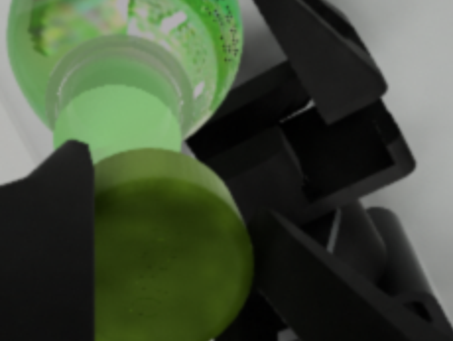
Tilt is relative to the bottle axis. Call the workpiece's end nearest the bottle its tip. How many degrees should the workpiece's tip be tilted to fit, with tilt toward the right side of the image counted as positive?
5°

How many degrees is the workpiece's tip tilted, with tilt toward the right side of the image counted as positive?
-5°

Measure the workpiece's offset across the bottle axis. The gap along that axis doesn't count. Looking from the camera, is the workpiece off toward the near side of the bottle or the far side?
Near side

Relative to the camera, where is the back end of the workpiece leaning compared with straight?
Toward the camera

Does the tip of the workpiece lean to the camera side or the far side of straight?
It leans to the far side, by 13°.

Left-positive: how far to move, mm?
6.2 mm

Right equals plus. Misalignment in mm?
6.2 mm

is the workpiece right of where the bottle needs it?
yes
